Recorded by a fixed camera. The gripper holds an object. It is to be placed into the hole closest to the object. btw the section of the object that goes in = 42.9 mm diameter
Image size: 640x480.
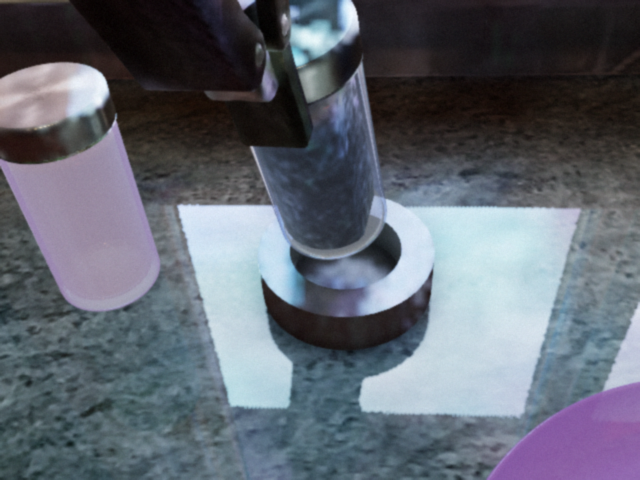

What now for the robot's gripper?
Tilt the object's tail end 8° right and 9° away from the camera, pivoting on its bottom. Shift the object 4 mm right and 8 mm toward the camera. Then guide it straight in.
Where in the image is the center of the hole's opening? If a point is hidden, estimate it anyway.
(345, 247)
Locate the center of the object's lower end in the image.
(334, 219)
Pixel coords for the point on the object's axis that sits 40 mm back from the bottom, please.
(315, 149)
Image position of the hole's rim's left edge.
(289, 250)
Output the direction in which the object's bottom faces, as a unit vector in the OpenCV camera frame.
[0.19, 0.60, 0.78]
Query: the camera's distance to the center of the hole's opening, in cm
26.5 cm
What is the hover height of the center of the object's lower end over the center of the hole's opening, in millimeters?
8 mm
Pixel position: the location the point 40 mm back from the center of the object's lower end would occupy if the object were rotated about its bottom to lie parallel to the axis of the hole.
(330, 137)
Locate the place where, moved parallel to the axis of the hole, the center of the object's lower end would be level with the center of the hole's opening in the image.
(335, 234)
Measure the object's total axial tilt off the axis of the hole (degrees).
12°
